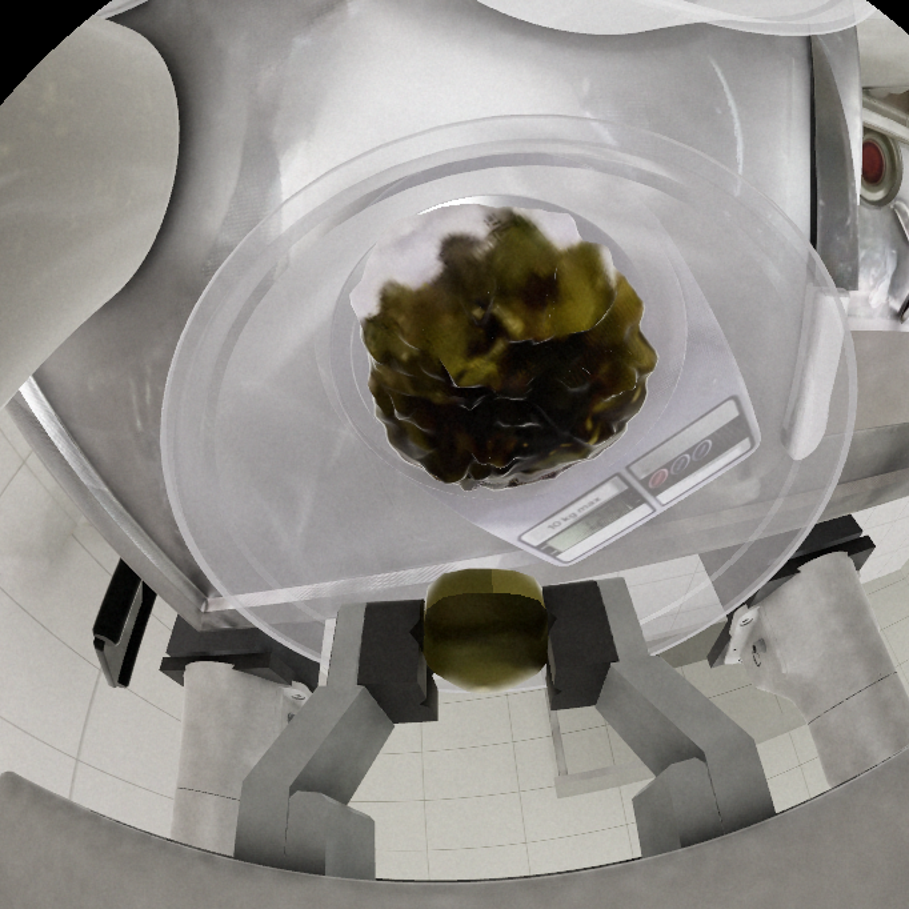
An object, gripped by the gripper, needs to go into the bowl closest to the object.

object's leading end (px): (482, 614)
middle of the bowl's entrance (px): (542, 554)
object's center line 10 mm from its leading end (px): (485, 659)
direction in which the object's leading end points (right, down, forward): [-0.06, -0.61, 0.79]
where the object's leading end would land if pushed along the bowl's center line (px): (476, 555)
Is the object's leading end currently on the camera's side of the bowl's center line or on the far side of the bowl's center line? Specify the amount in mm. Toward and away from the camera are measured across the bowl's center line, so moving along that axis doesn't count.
3.1 mm to the camera's side
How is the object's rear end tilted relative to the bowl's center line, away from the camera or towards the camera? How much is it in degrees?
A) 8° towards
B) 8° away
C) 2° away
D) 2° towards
A
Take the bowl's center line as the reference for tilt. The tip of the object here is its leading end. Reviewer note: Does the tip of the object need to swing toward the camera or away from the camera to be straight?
The tip needs to swing 8° toward the camera.
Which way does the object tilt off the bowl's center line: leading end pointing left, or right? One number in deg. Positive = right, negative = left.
+1
